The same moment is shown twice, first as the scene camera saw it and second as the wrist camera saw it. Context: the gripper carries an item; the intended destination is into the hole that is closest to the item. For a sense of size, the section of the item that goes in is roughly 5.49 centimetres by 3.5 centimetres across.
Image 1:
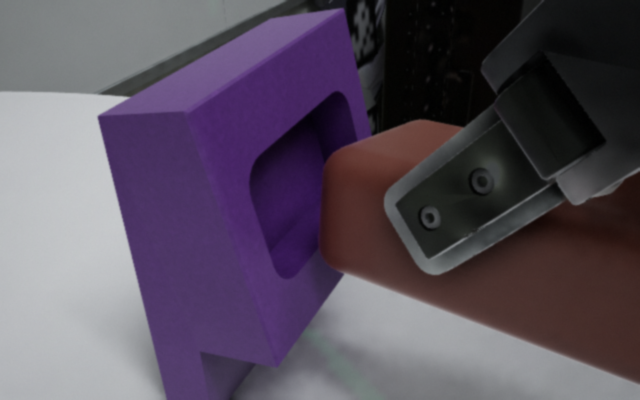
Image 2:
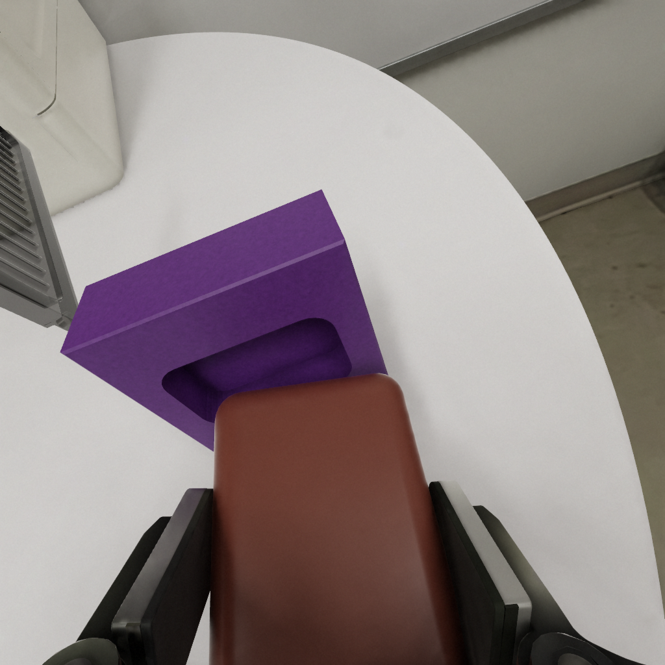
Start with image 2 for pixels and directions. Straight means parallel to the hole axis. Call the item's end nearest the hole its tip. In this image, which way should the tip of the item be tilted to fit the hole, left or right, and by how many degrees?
Left, 4.4 degrees
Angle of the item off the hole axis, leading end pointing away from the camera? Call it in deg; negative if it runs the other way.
-12.3
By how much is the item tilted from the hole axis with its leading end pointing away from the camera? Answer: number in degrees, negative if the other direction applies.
-12.3
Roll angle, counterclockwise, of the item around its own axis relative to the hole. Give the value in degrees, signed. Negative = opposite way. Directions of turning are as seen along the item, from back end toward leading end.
-14.0
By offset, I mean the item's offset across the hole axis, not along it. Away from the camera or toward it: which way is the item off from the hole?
away
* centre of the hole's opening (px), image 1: (315, 179)
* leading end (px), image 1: (362, 184)
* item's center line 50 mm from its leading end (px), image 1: (531, 232)
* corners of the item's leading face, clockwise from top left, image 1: (318, 156), (406, 123), (396, 205), (312, 254)
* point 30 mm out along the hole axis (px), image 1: (415, 182)
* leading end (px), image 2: (310, 395)
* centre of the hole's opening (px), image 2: (263, 377)
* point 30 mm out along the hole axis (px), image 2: (274, 466)
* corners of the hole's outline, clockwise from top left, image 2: (149, 378), (327, 310), (356, 375), (215, 428)
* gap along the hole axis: 7.6 mm
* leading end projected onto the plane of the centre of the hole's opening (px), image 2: (306, 376)
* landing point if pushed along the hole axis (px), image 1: (340, 183)
